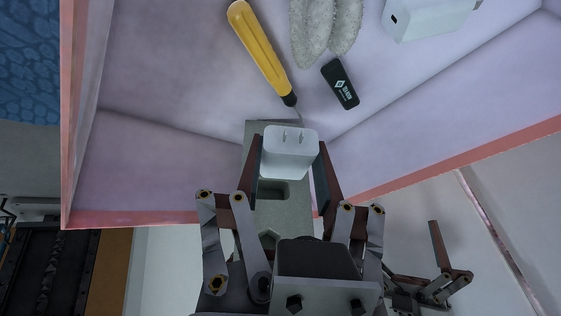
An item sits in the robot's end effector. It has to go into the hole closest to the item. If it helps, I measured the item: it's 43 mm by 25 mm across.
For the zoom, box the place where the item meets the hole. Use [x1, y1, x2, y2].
[200, 120, 320, 240]
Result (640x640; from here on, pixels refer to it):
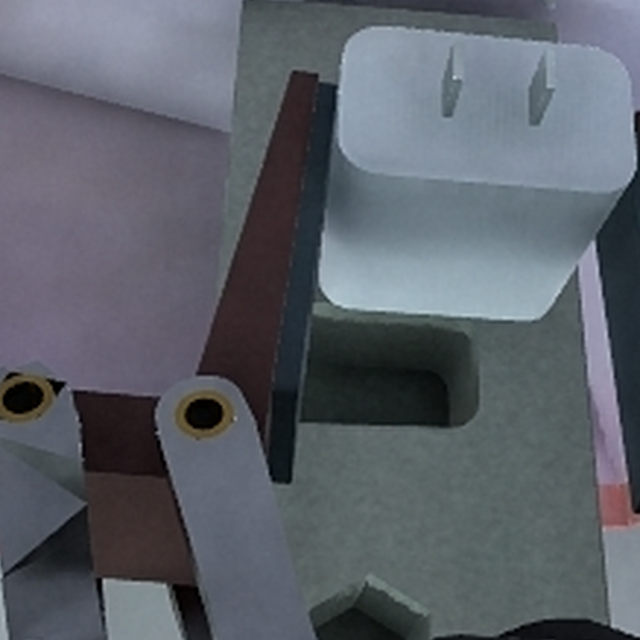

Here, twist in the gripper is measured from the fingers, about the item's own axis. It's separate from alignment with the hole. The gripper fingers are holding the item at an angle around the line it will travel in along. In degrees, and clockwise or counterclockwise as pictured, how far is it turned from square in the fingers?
2 degrees, counterclockwise

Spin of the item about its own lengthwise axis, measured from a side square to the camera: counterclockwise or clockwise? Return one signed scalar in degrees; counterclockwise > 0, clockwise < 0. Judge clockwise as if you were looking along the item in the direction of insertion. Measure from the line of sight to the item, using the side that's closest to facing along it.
17

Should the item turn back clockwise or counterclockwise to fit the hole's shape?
counterclockwise

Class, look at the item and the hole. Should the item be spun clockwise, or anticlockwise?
anticlockwise

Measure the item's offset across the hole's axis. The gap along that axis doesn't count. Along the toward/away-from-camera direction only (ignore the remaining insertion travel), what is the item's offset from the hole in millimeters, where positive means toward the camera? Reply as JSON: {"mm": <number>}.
{"mm": -12.4}

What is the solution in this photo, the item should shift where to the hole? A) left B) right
A

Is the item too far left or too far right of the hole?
right

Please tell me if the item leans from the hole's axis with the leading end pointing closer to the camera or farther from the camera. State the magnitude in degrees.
farther, 1 deg

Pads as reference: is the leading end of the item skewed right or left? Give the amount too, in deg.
left, 2 deg
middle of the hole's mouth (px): (372, 363)
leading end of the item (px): (437, 254)
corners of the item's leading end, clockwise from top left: (325, 184), (548, 203), (553, 325), (316, 309)
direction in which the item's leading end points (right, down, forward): [-0.14, 0.46, 0.88]
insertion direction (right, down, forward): [-0.15, 0.48, 0.86]
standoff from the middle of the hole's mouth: 30.2 mm
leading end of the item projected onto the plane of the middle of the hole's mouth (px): (415, 318)
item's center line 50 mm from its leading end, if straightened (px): (490, 100)
